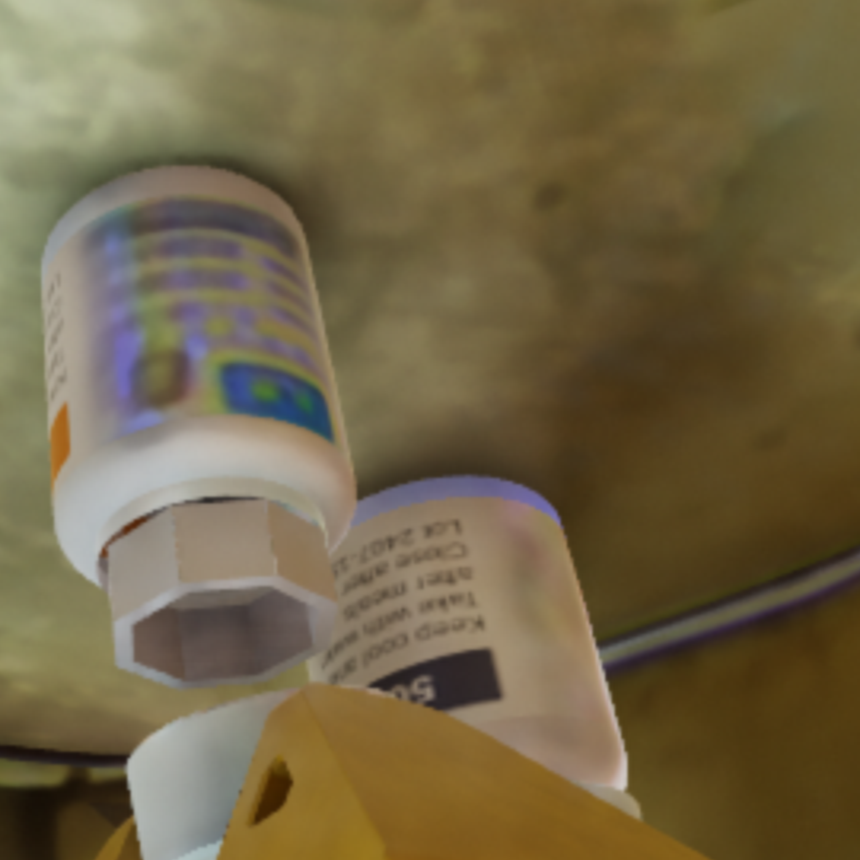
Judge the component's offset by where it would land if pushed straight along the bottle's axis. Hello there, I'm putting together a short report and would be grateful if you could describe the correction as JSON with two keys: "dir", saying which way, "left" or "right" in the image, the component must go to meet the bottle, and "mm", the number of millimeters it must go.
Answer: {"dir": "left", "mm": 2}
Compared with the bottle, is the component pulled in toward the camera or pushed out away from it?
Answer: Pushed out
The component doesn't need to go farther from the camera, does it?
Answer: No, it doesn't.
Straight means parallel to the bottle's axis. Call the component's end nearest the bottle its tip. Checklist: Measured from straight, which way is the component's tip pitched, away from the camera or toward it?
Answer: The tip is pitched 6° toward the camera.
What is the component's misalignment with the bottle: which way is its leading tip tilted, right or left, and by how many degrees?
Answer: Left, 4 degrees
